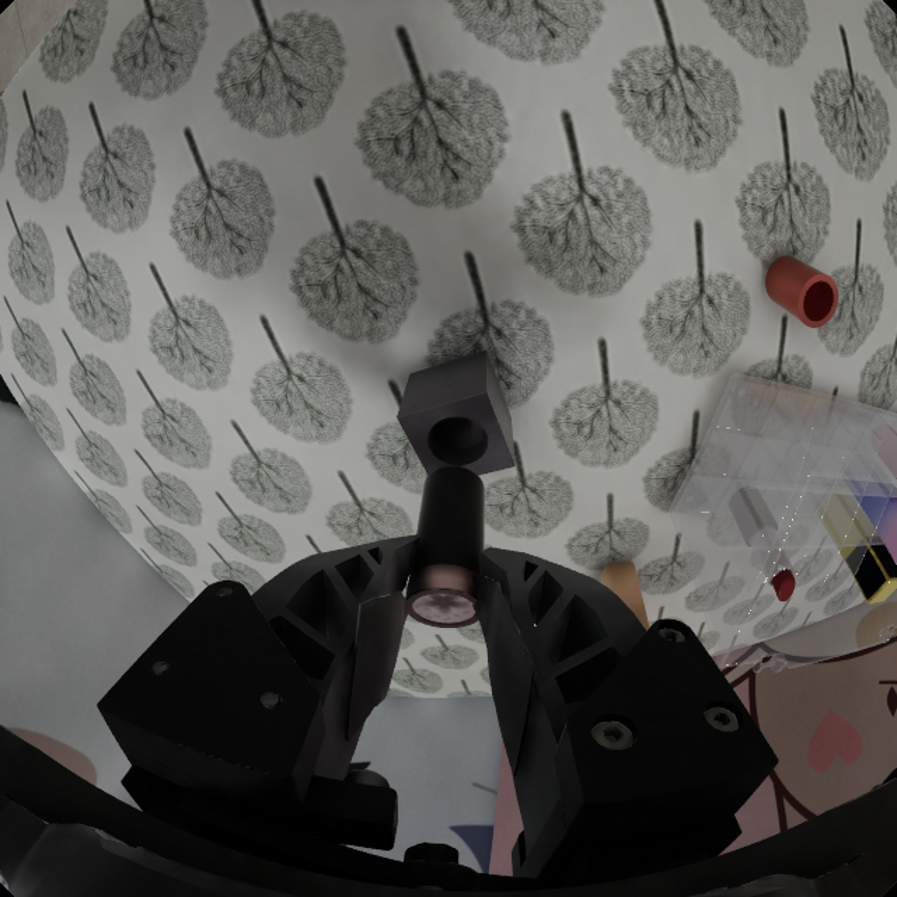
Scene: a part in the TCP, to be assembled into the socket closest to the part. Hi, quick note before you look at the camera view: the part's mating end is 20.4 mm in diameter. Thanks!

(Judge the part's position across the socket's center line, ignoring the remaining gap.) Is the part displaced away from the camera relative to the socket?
Yes
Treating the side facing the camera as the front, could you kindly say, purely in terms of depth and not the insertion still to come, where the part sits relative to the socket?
Behind it
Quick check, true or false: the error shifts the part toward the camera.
False
